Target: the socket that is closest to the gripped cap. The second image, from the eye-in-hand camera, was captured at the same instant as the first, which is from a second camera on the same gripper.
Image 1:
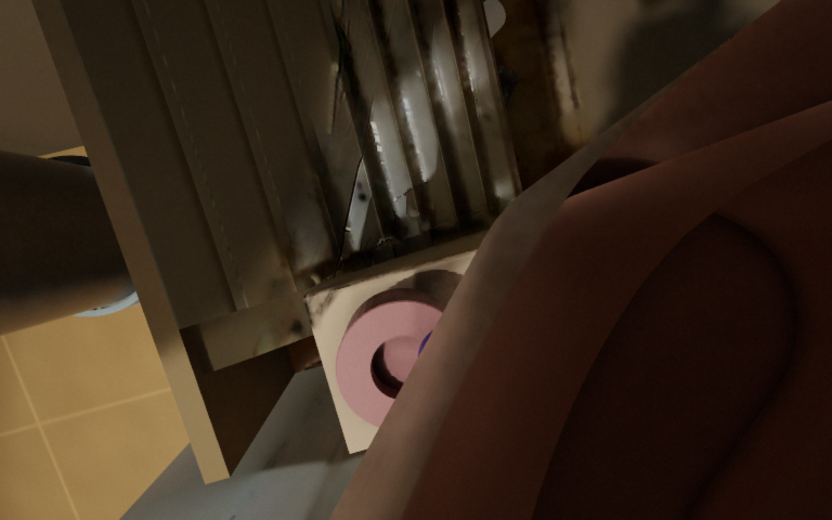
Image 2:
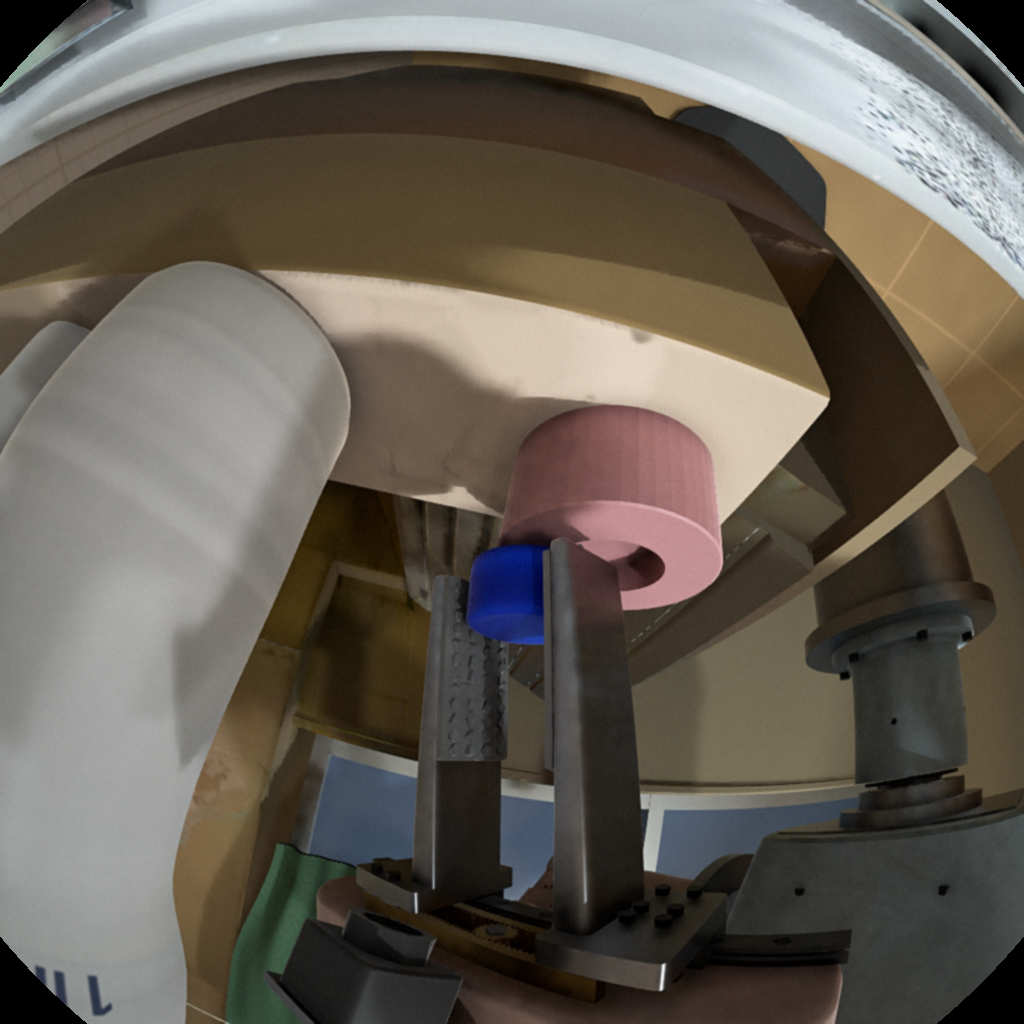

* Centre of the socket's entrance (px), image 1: (404, 367)
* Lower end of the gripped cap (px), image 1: (451, 357)
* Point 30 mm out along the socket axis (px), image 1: (407, 399)
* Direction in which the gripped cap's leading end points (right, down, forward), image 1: [0.02, -0.12, 0.99]
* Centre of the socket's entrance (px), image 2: (609, 568)
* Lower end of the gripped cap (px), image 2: (528, 571)
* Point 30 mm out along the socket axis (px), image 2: (599, 671)
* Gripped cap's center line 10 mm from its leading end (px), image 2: (526, 605)
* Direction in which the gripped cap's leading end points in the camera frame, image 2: [0.07, -0.85, 0.52]
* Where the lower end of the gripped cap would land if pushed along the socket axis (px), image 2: (531, 553)
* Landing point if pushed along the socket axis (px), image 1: (449, 353)

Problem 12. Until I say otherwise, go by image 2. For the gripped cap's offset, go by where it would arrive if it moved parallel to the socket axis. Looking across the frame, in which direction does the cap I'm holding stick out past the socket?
To the left.

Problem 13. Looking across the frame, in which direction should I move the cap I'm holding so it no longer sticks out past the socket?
To the right.

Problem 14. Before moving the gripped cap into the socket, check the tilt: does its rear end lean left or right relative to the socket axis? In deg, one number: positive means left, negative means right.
-6

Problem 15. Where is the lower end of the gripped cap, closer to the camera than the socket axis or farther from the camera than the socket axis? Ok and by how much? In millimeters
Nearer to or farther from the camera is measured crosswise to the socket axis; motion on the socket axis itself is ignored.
3 mm closer

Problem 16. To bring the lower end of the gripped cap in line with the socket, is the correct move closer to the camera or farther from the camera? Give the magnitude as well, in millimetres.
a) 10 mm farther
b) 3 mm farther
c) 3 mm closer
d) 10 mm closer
b

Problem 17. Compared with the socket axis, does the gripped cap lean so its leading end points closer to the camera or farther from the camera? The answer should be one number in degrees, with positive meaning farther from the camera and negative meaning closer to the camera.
-1

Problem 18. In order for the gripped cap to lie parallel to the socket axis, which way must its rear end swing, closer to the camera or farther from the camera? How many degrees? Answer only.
1° closer
